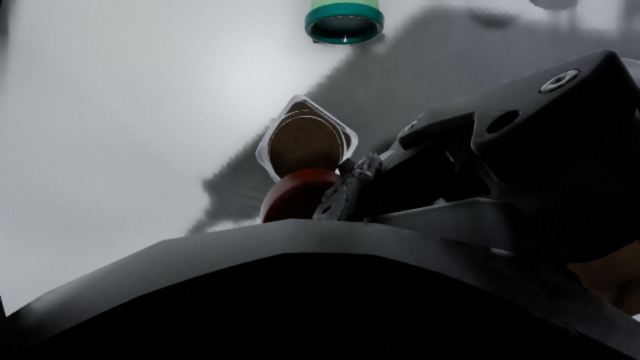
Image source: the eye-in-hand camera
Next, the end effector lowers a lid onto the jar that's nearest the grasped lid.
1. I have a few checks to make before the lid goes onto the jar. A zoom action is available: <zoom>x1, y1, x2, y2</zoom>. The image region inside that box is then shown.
<zoom>140, 60, 420, 340</zoom>
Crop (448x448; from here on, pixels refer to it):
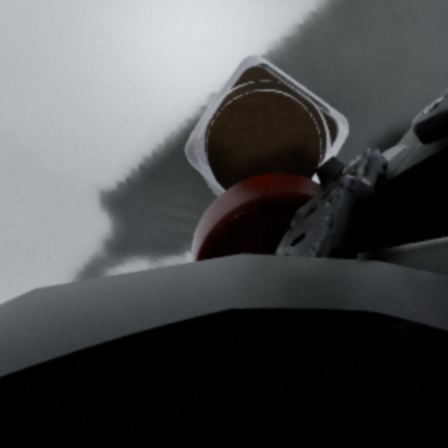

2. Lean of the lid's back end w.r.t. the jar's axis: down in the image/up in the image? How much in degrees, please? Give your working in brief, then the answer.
Leading end at (273, 249)
10 mm back along its center line: (279, 267)
If it were straight, that would be at (272, 261)
The difference has a component of 6.6 px down in the image
At about 3.75 px/mm, that's 6.6 / 3.75 = 1.8 mm
Its back end leans asin(1.8 / 10) = 10° that way, so its leading end points up in the image
So: down, 10 degrees

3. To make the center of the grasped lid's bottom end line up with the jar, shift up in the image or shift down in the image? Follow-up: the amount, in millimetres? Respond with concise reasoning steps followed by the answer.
Leading end at (273, 249), jar at (264, 149)
Gap along the axis ≈ 11.2 mm
Pushed straight on, it lands at (274, 238)
Its miss has a component of 88.8 px down in the image
Scale that way ≈ 3.41 px/mm
Offset = 88.8 / 3.41 = 26.0 mm
So: up, 26.0 mm

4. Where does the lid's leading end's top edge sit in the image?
(275, 172)

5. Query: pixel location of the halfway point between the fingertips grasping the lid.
(277, 246)

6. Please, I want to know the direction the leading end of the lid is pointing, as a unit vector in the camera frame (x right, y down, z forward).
[-0.18, -0.36, 0.92]
